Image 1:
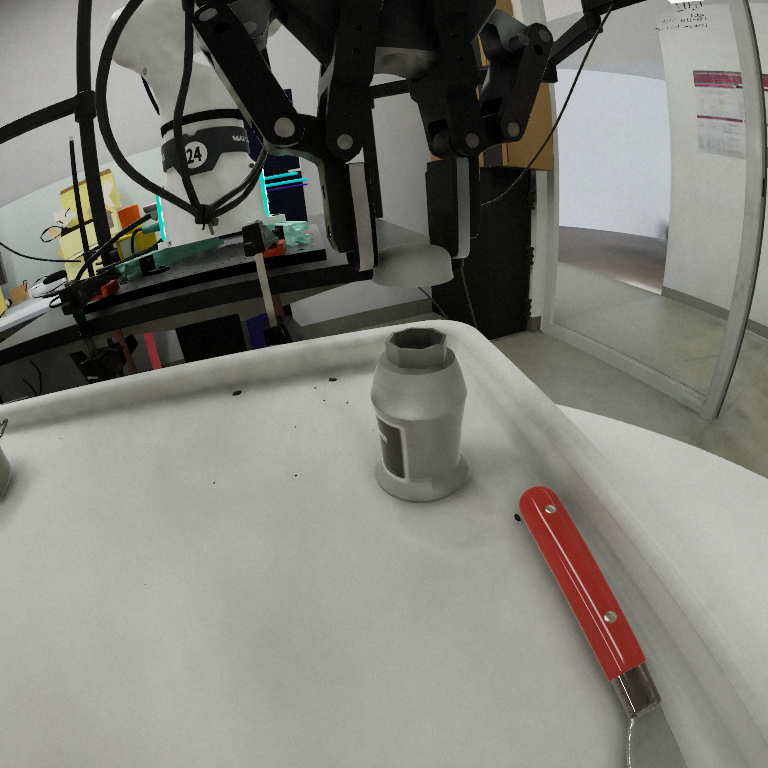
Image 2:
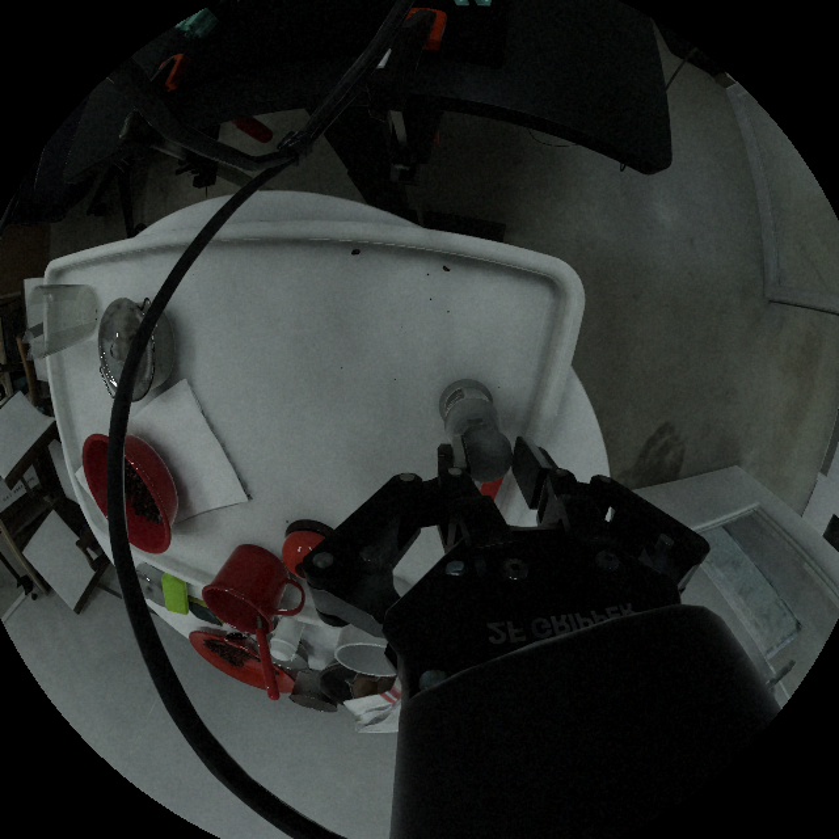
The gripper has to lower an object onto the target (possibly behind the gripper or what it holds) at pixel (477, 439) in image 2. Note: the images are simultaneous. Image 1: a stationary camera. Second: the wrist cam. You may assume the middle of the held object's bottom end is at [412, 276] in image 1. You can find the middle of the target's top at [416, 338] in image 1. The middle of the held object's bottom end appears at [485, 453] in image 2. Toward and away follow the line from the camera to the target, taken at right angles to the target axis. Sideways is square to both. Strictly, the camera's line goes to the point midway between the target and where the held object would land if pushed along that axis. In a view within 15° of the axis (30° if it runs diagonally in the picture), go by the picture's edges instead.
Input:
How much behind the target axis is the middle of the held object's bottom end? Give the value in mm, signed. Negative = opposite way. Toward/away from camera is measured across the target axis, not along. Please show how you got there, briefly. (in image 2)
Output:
Image 2: leading end at [485, 453], target at [477, 439]
Image 1: leading end at [412, 276], target at [416, 338]
Let g be the gap along the axis, d the offset away from image 2's camera, and s the offset to the right in image 2
s ≈ 1.7 mm
In image 2 it looks 8.8 mm out along the axis: 0.44 g + 0.9 d - 0.01 s = 8.8
In image 1 it looks 22.6 mm out along the axis: 0.92 g - 0.28 d + 0.27 s = 22.6
Solving: g = 23.5 mm, d = -1.7 mm
=> -1.7

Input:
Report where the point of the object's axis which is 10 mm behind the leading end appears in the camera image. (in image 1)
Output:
[411, 250]

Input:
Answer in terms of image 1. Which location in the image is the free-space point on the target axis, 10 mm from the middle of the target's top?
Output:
[414, 313]

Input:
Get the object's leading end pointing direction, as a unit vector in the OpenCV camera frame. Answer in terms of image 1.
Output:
[0.07, 0.87, 0.50]

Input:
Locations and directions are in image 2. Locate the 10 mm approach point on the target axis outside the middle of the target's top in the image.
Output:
[479, 446]

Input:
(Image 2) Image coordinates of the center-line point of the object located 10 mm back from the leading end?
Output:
[488, 462]

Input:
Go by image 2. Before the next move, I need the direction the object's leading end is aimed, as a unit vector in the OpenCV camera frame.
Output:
[0.02, -0.37, 0.93]

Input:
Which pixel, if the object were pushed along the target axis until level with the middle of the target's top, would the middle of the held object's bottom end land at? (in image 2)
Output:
[479, 436]

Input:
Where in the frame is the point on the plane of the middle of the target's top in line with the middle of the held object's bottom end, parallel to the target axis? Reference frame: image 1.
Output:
[416, 335]
